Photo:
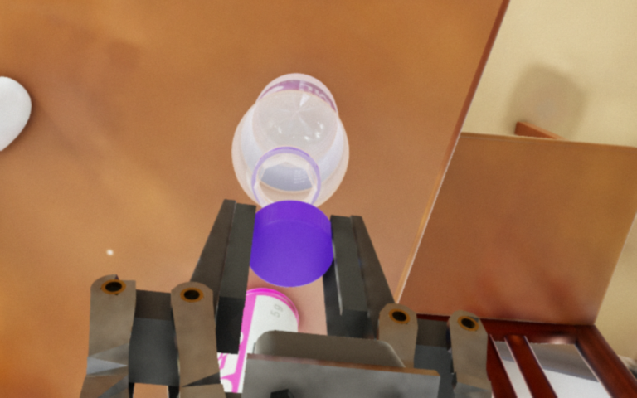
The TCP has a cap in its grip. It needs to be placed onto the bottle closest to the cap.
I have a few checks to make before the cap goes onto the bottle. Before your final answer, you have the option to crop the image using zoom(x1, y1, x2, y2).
zoom(220, 100, 420, 300)
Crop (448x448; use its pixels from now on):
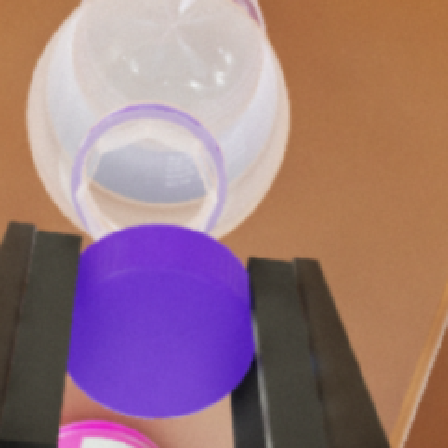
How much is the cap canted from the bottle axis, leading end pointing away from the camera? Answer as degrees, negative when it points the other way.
-14.9
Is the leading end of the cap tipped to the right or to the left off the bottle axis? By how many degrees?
left, 2.8°
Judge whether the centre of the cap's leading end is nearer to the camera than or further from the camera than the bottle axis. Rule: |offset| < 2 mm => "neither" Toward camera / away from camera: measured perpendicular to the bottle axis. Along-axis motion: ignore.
further
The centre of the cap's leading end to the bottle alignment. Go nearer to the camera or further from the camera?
nearer
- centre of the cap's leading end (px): (157, 304)
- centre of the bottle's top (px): (147, 198)
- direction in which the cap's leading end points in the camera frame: [-0.03, -0.54, 0.84]
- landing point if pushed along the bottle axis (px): (163, 240)
